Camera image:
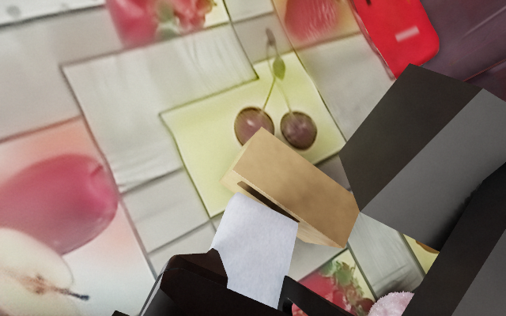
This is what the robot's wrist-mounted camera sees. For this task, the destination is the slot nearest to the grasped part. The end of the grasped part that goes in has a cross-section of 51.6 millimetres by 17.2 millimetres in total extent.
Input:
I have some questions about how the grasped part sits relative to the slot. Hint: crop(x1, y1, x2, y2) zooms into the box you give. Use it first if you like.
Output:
crop(150, 100, 350, 300)
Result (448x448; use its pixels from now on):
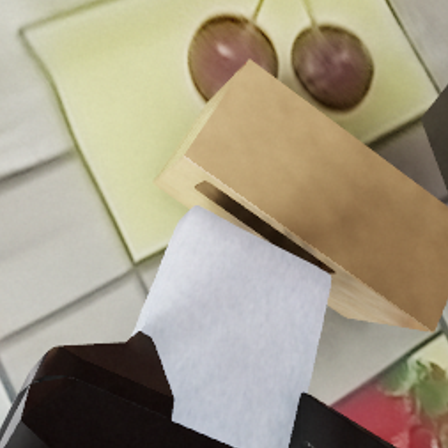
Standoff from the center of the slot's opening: 6.0 mm
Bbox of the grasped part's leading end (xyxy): [178, 201, 335, 285]
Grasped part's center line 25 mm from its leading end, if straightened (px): [215, 315]
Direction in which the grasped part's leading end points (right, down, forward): [0.30, -0.75, 0.58]
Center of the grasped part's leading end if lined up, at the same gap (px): [254, 245]
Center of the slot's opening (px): [263, 229]

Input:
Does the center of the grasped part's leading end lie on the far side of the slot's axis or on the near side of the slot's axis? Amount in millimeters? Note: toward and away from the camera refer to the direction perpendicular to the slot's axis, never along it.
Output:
Unclear from this view: probably between 4.0 mm to the near side and 7.0 mm to the far side. A closer look or another angle would help.

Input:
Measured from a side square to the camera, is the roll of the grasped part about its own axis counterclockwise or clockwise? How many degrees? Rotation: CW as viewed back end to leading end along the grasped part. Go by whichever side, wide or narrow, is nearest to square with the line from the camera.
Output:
20° clockwise
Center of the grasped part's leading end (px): [256, 245]

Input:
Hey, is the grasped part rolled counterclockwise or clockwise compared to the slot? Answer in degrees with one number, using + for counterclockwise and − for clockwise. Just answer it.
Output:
0

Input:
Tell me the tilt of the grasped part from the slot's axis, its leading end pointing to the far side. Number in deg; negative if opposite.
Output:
14

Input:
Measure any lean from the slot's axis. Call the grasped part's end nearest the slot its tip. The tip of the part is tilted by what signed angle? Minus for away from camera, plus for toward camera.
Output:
-14°
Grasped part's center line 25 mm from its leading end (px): [233, 319]
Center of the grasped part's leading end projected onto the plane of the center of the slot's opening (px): [265, 229]
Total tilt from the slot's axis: 18°
